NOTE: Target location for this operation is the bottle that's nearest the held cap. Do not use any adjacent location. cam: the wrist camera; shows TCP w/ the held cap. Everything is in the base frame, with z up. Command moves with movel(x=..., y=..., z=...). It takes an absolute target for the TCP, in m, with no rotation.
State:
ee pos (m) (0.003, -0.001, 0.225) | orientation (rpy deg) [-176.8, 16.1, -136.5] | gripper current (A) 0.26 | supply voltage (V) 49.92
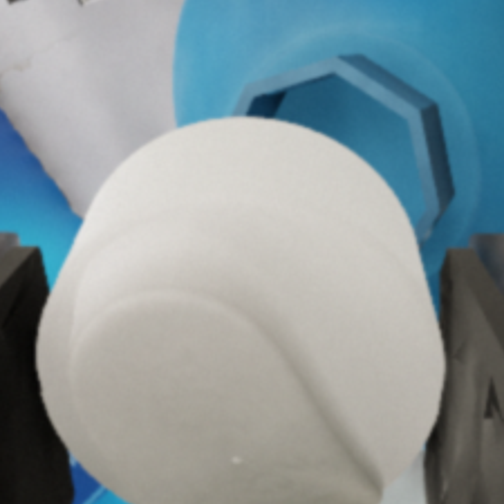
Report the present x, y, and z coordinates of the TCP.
(0.003, -0.001, 0.225)
